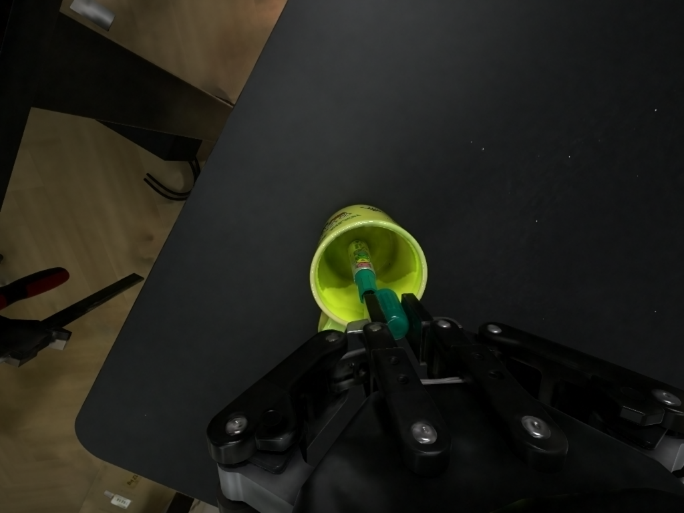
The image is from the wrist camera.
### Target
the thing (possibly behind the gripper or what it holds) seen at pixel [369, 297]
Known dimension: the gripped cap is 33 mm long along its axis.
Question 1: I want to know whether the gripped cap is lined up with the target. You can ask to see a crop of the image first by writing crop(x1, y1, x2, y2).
crop(310, 250, 410, 350)
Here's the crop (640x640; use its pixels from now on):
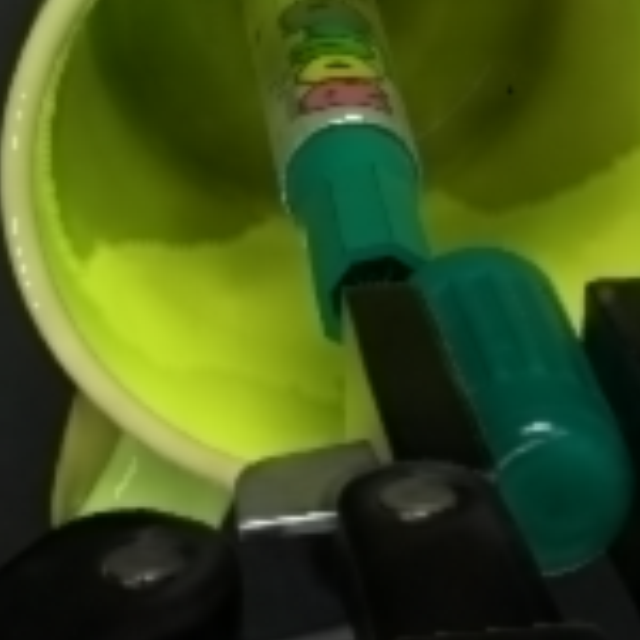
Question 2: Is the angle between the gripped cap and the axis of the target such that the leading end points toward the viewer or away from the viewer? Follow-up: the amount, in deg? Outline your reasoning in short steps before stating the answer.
Leading end at (474, 330)
30 mm back along its center line: (540, 488)
If it were straight, that would be at (531, 497)
The difference has a component of 6.3 px toward the viewer
At about 10.93 px/mm, that's 6.3 / 10.93 = 0.6 mm
Its back end leans asin(0.6 / 30) = 1° that way, so its leading end points away from the viewer
So: 1° away
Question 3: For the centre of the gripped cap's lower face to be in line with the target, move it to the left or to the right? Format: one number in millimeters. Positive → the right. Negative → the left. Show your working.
Leading end at (474, 330), target at (379, 301)
Gap along the axis ≈ 7.2 mm
Pushed straight on, it lands at (463, 297)
Its miss has a component of 81.2 px to the right
Scale that way ≈ 10.1 px/mm
Offset = 81.2 / 10.1 = 8.0 mm
So: -8.0
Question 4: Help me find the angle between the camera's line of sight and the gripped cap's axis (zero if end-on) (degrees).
27
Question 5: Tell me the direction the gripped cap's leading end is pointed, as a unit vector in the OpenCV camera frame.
[-0.04, -0.27, 0.96]
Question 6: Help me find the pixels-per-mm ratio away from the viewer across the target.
9.2
